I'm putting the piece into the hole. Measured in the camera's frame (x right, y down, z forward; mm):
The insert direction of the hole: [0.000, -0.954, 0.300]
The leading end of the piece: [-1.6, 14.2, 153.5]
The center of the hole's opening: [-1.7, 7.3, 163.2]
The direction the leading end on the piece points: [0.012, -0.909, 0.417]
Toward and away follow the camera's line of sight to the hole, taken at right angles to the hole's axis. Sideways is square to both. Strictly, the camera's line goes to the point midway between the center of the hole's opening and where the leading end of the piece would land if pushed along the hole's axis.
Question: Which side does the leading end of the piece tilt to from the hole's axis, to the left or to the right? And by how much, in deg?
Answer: 1° right
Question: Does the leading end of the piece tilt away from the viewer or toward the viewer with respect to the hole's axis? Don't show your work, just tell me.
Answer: Away
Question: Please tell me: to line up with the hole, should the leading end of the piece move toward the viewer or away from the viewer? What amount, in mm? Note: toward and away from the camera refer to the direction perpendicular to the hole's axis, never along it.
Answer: 7.2 mm away
